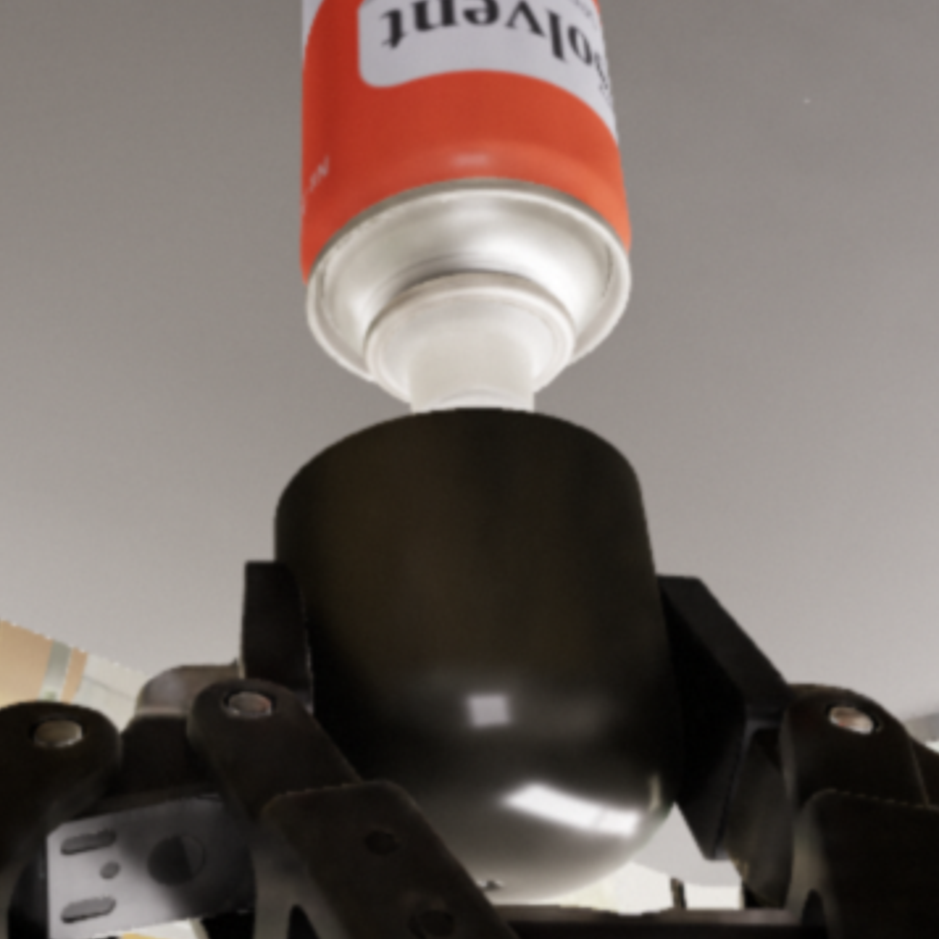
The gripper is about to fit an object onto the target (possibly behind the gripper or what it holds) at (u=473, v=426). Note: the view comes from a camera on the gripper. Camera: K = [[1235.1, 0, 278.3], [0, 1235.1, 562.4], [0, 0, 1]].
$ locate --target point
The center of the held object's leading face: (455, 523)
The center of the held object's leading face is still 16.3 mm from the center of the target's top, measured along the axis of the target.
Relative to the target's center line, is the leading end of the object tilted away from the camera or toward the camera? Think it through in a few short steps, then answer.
If it were straight, the object would be seen about 62° from end-on
It's seen about 56° from end-on
Its tail end leans 62 - 56 = 6° toward the camera, so its leading end points away from the camera
Answer: away
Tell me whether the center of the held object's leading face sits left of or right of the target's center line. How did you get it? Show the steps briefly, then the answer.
Leading end at (455, 523), target at (473, 426)
Gap along the axis ≈ 16.3 mm
Pushed straight on, it lands at (449, 427)
Its miss has a component of 23.4 px left
Scale that way ≈ 6.77 px/mm
Offset = 23.4 / 6.77 = 3.5 mm
Answer: left
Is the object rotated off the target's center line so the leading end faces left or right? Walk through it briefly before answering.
Leading end at (455, 523)
50 mm back along its center line: (486, 860)
If it were straight, that would be at (474, 873)
The difference has a component of 12.6 px right
At about 8.17 px/mm, that's 12.6 / 8.17 = 1.5 mm
Its tail end leans asin(1.5 / 50) = 2° that way, so its leading end points left
Answer: left
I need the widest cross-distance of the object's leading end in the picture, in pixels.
368 px
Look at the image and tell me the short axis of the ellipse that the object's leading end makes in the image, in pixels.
206 px
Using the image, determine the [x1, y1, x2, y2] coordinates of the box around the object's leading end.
[274, 405, 641, 614]
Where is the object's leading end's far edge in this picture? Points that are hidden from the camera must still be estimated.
(462, 613)
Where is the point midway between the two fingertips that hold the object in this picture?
(459, 621)
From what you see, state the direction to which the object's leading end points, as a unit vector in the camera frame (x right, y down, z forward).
[0.00, -0.84, 0.54]
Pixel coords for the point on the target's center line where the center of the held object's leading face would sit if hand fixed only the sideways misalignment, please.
(479, 522)
